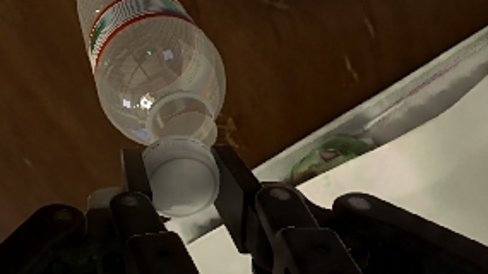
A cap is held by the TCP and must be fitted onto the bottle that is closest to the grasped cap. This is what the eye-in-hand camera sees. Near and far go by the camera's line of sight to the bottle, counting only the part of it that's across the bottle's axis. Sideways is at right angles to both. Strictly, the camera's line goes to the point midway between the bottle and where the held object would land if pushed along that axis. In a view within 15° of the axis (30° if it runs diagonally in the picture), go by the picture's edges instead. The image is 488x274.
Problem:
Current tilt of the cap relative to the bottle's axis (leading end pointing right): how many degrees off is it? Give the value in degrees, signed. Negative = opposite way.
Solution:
+1.8

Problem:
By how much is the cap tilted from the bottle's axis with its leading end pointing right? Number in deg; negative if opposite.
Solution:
+1.8

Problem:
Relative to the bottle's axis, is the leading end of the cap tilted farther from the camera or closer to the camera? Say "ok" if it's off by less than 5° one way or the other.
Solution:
Farther

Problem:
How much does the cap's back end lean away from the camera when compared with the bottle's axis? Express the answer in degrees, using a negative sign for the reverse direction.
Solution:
-9.0
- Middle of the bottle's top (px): (187, 137)
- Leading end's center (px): (175, 169)
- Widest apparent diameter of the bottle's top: 61 px
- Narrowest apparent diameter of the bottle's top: 48 px
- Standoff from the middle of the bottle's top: 18.8 mm
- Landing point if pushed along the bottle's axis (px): (163, 140)
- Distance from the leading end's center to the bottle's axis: 10.2 mm
